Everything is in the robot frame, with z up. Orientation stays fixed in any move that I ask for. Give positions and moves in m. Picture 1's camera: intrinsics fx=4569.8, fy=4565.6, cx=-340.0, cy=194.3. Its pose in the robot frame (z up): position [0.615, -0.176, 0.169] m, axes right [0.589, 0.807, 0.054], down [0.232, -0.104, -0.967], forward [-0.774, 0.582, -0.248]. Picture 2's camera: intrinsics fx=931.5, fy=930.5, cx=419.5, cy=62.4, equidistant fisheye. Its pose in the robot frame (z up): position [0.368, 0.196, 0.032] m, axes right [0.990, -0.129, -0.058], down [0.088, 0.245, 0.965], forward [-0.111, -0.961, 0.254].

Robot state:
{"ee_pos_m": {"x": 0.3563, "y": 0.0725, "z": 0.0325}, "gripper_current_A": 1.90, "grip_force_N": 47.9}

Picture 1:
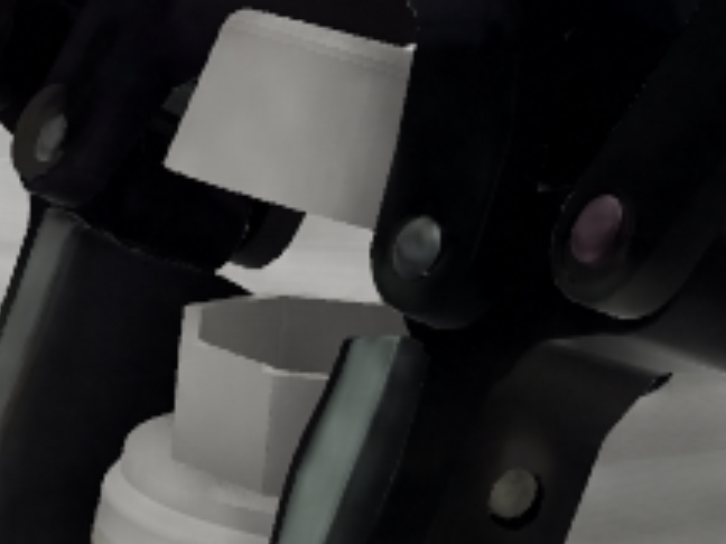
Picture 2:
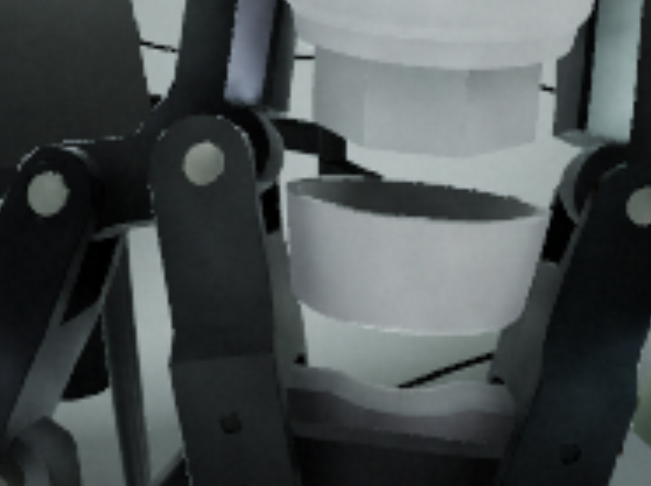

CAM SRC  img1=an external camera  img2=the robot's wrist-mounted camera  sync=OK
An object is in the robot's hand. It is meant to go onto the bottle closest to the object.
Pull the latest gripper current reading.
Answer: 1.90 A

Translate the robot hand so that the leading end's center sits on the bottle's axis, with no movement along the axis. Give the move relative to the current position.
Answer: {"x": 0.0004, "y": -0.0017, "z": 0.0000}

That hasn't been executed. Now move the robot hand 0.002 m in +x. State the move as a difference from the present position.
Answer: {"x": 0.0020, "y": 0.0000, "z": 0.0000}
